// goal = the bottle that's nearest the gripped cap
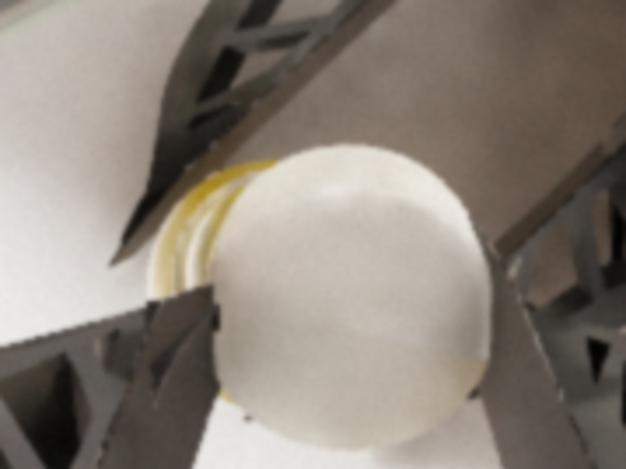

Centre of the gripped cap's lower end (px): (346, 272)
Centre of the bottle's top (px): (298, 277)
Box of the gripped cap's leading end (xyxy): [213, 144, 479, 389]
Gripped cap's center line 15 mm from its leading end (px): (349, 322)
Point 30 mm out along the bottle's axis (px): (321, 262)
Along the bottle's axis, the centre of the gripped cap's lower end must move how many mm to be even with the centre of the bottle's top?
Unclear when looking along the axis: about 0 to 14 mm. A look from the side would settle it.
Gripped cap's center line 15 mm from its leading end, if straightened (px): (364, 264)
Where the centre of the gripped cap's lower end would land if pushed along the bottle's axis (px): (335, 277)
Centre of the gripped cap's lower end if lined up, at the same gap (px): (306, 272)
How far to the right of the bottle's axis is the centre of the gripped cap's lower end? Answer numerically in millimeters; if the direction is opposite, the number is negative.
5
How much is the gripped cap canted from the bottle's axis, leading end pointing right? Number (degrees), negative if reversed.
5.3
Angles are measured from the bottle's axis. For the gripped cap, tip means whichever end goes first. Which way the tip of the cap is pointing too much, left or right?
It points too much to the right.
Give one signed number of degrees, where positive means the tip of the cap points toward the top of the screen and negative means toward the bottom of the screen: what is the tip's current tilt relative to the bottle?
24.2
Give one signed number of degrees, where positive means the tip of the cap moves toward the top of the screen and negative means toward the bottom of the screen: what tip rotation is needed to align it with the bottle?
-24.2
